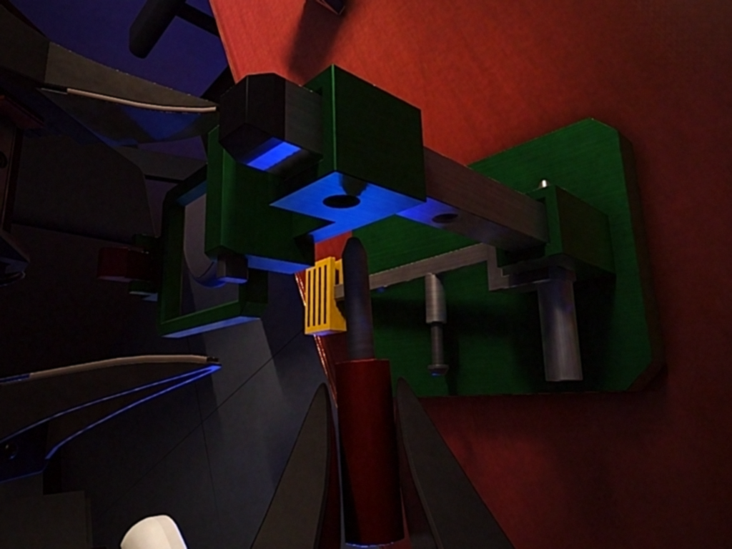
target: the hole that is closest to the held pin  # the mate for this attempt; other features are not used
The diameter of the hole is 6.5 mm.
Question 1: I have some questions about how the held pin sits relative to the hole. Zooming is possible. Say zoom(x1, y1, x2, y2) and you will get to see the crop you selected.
zoom(190, 160, 420, 390)
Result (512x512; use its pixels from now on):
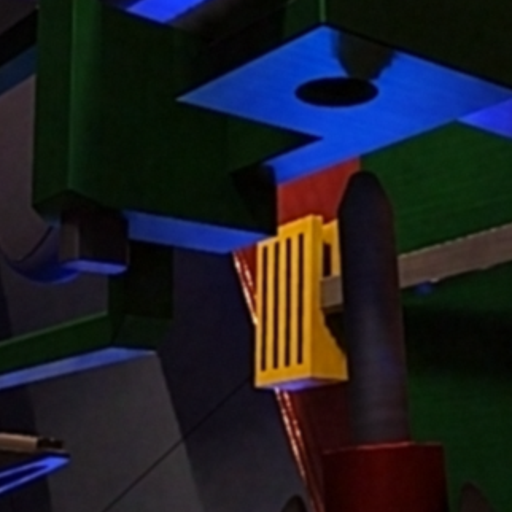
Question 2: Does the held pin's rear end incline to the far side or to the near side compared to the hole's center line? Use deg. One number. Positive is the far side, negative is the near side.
-1
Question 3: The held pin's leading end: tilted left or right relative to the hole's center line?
Left
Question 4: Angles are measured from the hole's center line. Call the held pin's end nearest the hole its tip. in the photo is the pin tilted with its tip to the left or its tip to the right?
left
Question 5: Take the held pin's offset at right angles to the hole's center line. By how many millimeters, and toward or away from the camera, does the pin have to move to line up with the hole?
6.0 mm toward the camera.
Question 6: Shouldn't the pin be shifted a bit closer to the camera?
Yes
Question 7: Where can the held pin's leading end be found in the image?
[362, 173]
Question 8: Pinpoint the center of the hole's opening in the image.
[336, 90]
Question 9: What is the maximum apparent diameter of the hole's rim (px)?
67
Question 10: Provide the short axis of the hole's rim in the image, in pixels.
24
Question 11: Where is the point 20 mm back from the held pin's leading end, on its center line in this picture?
[376, 360]
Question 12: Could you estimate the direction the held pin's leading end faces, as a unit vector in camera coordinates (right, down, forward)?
[-0.07, -0.97, 0.24]
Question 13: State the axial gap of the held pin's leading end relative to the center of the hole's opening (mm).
7.1
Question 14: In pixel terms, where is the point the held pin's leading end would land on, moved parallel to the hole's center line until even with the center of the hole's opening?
[360, 110]
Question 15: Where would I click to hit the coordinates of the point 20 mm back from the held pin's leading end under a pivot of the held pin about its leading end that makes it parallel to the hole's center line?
[369, 361]
